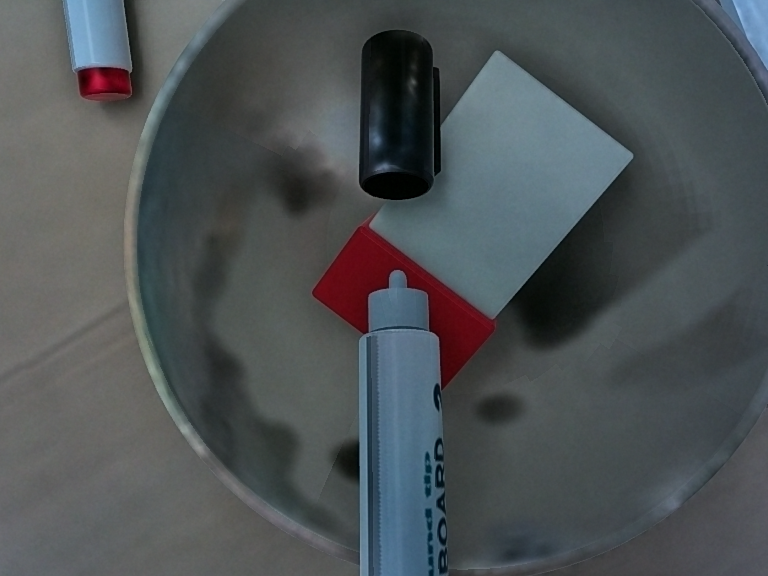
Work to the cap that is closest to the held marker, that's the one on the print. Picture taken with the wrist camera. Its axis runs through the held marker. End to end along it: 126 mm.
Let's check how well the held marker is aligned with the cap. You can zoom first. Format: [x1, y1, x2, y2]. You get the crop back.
[240, 90, 710, 560]
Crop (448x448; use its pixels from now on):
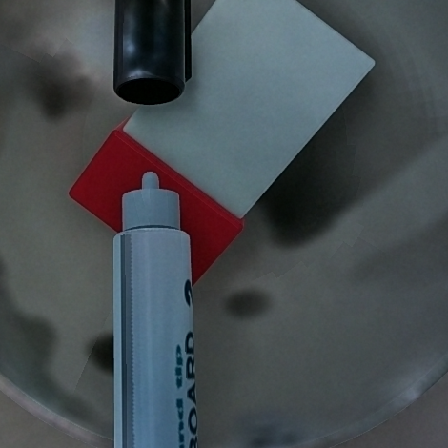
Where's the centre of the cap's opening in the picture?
(149, 92)
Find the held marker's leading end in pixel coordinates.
(150, 172)
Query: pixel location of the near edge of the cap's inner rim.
(149, 79)
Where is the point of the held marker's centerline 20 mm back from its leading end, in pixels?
(152, 270)
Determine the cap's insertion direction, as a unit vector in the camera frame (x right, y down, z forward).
[0.01, -0.96, 0.27]
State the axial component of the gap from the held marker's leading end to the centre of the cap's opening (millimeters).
17
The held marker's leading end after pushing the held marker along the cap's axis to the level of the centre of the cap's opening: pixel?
(150, 95)
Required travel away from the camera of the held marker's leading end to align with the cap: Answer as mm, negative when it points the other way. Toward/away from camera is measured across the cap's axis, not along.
-2
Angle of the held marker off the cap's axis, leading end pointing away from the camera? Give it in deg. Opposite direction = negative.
1
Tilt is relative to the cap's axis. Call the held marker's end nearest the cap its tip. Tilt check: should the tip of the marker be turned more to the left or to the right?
right
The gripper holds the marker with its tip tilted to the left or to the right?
The tip is tilted to the left.
